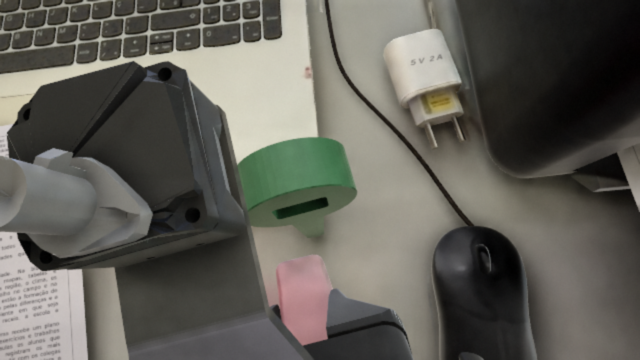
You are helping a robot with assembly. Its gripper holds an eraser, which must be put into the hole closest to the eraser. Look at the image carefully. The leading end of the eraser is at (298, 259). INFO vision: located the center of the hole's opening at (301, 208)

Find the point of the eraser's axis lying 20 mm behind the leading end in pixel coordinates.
(308, 301)
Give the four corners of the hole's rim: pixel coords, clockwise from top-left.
(270, 211), (326, 196), (329, 206), (278, 219)
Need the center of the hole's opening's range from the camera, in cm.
20.1 cm
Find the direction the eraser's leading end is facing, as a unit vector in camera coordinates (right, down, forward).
[-0.24, -0.92, 0.31]
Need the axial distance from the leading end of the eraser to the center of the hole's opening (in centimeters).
2.4
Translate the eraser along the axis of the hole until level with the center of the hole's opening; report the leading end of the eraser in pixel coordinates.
(287, 211)
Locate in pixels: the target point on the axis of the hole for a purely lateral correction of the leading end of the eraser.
(312, 256)
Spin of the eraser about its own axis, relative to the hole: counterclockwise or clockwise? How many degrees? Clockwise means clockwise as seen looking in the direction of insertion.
2 deg clockwise
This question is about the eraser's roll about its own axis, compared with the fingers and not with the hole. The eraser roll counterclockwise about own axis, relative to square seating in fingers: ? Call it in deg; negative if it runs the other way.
-5
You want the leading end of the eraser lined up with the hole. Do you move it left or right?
right
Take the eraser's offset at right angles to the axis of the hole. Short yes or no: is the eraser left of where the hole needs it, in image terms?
Yes
